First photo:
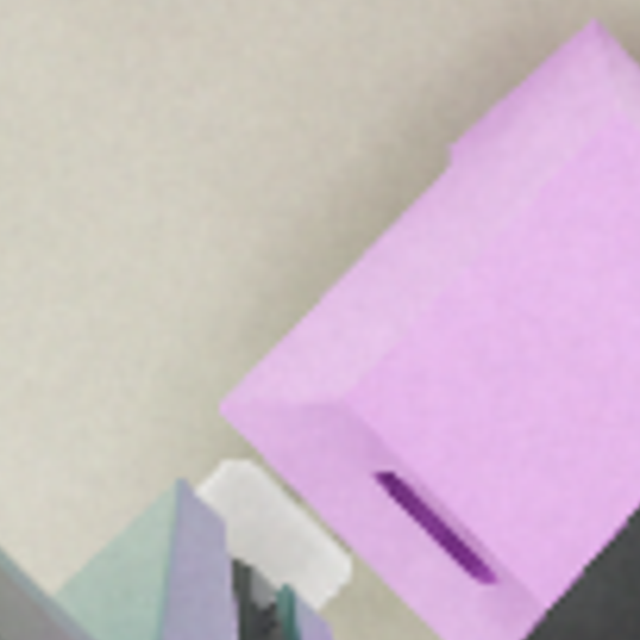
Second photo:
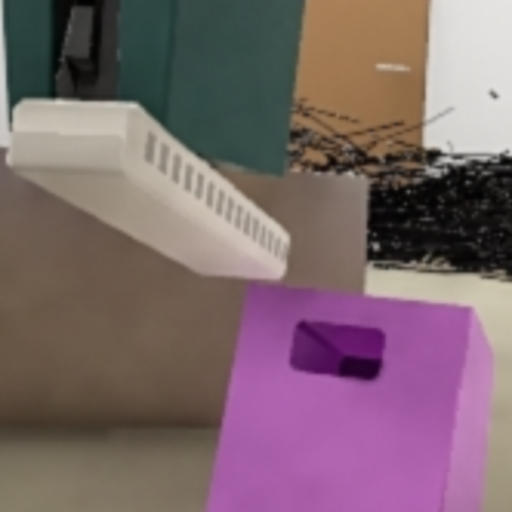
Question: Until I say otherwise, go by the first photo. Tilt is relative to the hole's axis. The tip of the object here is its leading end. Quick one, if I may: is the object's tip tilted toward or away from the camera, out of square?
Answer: Toward

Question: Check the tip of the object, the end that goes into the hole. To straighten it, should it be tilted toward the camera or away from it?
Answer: Away from it

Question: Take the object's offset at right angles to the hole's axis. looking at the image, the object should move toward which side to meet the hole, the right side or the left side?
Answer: the right side

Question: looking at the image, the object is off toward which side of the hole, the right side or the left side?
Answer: the left side

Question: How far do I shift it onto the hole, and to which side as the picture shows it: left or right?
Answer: 7.6 mm to the right

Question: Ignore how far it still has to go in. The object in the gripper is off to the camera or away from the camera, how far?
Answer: To the camera, 10.1 mm.

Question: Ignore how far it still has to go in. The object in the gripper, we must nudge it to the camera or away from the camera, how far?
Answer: Away from the camera, 10.1 mm.

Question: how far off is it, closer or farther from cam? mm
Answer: closer, 10.1 mm
